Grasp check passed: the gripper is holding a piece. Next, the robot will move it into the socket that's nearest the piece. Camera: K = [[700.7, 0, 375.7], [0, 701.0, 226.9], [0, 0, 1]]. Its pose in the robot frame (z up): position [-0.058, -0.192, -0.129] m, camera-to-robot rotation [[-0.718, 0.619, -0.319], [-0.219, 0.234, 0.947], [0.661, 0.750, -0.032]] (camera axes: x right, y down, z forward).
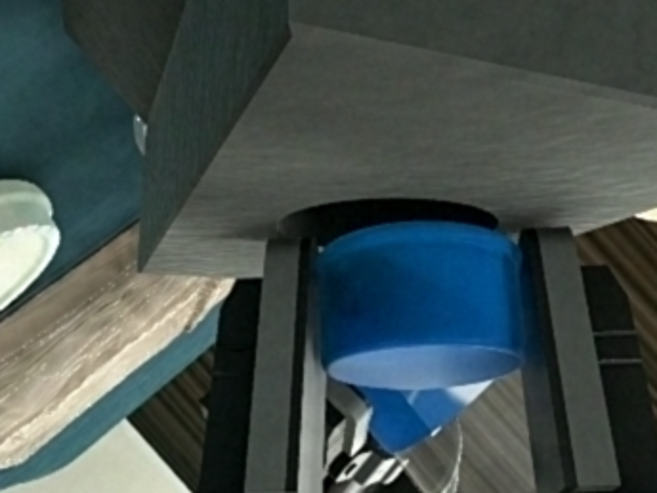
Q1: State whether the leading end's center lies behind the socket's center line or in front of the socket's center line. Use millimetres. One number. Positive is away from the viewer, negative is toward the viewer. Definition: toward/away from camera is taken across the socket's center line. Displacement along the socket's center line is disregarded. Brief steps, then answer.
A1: Leading end at (418, 260), socket at (388, 228)
Gap along the axis ≈ 4.8 mm
Pushed straight in, it lands at (417, 230)
Its miss has a component of 3.1 px away from the viewer
Scale that way ≈ 1.5 px/mm
Offset = 3.1 / 1.5 = 2.1 mm
Answer: 2.1

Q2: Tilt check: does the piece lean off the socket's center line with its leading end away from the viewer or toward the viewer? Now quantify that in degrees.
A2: away, 11°

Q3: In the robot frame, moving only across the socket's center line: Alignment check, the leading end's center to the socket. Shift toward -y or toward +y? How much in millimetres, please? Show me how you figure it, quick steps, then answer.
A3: Move to the right ≈ -4.7 mm, along [-0.72, -0.26, 0.64]
Move away from the viewer ≈ -2.1 mm, along [-0.19, 0.97, 0.18]
y: -4.7 × -0.26 + -2.1 × 0.97 = -0.8 mm
Answer: -y, 0.8 mm

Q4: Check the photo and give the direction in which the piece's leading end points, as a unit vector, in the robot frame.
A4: [-0.69, 0.20, -0.70]

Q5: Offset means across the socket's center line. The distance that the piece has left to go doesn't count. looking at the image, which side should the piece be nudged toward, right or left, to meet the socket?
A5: left

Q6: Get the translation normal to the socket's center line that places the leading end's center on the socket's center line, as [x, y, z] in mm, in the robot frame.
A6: [3.8, -0.8, -3.4]

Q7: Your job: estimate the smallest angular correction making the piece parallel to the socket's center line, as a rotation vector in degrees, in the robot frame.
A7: [-8, -3, 7]

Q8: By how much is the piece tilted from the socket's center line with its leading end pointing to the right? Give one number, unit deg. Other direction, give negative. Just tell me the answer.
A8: 0
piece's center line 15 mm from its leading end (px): (422, 353)
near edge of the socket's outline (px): (384, 197)
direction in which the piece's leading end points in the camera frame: [-0.01, -0.90, 0.43]
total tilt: 11°
